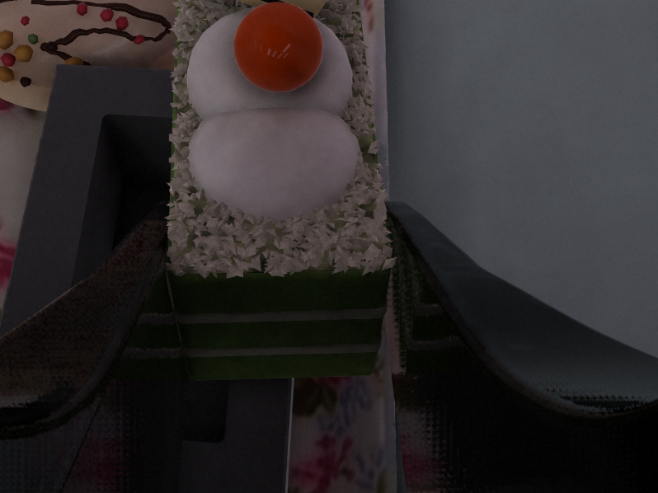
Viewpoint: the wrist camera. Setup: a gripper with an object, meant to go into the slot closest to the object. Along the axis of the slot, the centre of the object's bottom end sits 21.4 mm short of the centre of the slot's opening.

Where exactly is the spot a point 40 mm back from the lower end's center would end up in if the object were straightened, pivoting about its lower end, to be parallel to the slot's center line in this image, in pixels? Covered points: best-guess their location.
[271, 65]
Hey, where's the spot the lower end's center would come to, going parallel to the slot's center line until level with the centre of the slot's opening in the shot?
[276, 260]
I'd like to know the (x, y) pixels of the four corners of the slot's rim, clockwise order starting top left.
[103, 114], [253, 121], [223, 442], [43, 431]
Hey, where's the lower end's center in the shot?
[274, 207]
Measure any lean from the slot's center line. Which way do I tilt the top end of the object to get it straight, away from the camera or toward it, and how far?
Toward the camera, 5 degrees
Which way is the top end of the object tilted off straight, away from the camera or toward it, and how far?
Away from the camera, 5 degrees
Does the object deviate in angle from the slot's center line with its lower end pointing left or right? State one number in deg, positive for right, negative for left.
-1
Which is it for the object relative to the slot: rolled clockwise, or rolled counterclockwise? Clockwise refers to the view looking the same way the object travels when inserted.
Counterclockwise
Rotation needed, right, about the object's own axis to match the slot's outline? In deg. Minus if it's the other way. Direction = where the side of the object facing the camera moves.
-6
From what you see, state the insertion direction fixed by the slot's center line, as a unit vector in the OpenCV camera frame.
[0.00, 0.49, 0.87]
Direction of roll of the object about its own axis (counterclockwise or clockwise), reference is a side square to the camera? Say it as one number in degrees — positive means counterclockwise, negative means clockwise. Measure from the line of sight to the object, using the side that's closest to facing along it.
1
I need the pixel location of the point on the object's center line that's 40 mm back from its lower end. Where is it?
[271, 45]
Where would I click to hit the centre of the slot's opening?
[157, 263]
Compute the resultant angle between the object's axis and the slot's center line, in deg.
5°
